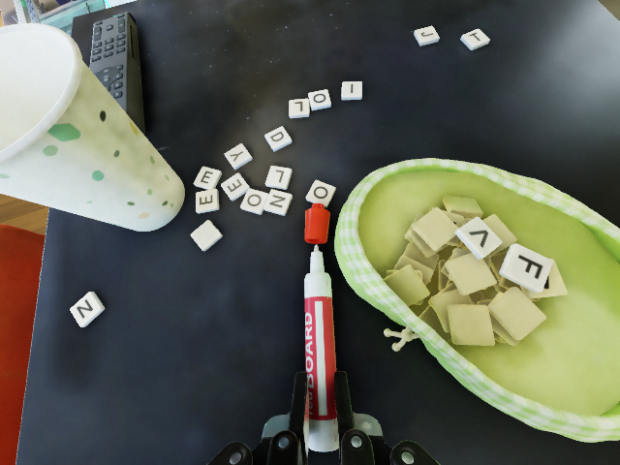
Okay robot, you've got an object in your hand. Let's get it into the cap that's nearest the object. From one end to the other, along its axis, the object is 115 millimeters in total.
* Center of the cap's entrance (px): (315, 241)
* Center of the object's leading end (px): (316, 244)
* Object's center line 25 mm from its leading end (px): (317, 279)
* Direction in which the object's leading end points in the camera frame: [-0.03, -0.91, 0.42]
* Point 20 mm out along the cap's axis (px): (314, 268)
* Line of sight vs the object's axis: 68°
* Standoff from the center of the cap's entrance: 3 mm
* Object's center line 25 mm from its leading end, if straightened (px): (314, 279)
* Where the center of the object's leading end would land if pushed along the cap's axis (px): (316, 241)
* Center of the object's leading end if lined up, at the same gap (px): (315, 244)

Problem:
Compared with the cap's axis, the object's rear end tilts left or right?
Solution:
Right

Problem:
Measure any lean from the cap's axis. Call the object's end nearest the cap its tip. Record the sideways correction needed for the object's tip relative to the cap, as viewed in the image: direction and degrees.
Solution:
Right, 5°

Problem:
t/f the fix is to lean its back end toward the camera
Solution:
false

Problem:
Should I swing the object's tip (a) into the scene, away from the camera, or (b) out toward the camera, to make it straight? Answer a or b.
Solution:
b

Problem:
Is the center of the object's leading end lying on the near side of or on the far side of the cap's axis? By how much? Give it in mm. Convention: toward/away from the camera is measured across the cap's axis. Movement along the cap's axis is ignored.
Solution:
Unclear from this view: somewhere between 8 mm to the near side and 4 mm to the far side. A closer look or another angle would help.
